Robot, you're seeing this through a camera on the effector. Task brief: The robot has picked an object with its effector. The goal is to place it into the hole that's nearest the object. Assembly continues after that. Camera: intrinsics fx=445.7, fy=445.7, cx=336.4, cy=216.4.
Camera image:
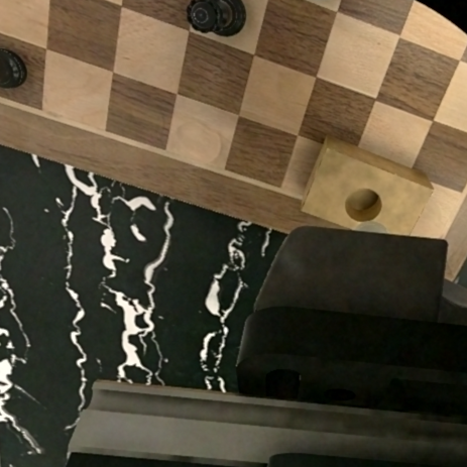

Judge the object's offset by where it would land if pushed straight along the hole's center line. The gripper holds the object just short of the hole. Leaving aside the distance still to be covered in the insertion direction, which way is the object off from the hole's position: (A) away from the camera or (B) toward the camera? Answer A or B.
B

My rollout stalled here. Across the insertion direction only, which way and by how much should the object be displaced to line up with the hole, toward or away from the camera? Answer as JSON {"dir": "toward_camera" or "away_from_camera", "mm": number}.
{"dir": "away_from_camera", "mm": 1.7}

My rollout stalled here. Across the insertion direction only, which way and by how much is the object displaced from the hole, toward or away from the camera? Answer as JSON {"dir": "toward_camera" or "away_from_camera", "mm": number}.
{"dir": "toward_camera", "mm": 1.7}

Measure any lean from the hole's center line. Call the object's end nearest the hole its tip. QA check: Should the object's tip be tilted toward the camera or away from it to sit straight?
The tip should be tilted 6.6° toward the camera.

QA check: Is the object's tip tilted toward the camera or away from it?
The tip is tilted 6.6° away from the camera.

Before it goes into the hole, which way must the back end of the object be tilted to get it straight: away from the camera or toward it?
The back end must be tilted 6.6° away from the camera.
